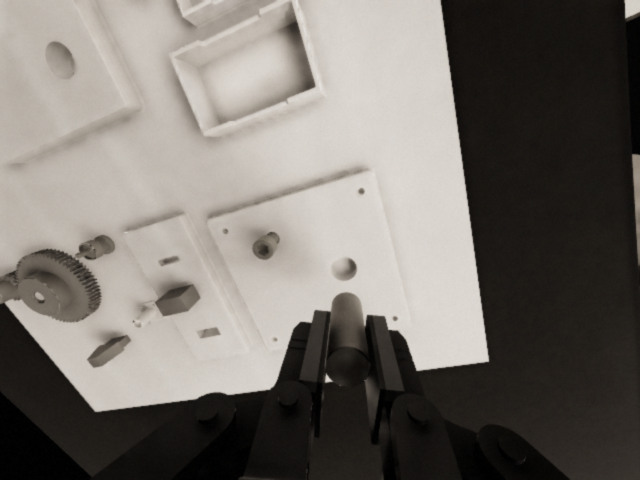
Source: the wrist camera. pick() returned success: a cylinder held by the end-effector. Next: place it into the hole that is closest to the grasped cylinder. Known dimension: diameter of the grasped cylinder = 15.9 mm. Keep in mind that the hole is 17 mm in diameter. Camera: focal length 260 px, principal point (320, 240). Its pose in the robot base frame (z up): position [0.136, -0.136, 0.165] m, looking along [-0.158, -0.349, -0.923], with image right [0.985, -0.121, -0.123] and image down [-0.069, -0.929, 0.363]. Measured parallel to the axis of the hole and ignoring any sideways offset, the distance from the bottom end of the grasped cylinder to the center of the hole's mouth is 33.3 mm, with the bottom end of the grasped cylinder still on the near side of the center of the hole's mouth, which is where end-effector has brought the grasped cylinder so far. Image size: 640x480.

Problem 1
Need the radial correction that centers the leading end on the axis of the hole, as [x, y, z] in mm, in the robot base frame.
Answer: [-2.7, 4.8, 0.0]

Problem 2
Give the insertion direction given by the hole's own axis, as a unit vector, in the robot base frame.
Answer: [0.00, 0.00, -1.00]

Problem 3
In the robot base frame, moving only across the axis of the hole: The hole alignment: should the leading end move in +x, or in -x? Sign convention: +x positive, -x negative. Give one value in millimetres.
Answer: -2.7

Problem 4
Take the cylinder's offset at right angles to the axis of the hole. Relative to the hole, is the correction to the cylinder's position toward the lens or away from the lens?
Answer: Toward the lens

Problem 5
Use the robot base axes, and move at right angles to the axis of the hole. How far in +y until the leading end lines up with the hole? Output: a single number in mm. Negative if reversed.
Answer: 4.8

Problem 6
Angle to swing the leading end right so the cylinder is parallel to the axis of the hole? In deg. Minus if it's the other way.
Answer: 1

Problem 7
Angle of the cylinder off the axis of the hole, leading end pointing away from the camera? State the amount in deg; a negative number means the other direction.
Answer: 10

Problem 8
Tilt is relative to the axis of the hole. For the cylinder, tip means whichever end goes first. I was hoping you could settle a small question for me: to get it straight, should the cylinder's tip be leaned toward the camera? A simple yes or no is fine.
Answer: Yes

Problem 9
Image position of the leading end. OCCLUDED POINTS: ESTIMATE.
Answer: (346, 305)

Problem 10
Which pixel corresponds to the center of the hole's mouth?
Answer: (343, 269)

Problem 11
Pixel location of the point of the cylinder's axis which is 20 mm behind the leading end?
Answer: (346, 325)

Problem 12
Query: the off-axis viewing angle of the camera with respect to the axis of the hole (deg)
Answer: 28 degrees

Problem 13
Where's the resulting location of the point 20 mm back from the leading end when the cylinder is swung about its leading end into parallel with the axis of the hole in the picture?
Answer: (345, 331)

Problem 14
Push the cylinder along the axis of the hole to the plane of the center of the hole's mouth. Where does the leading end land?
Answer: (348, 275)
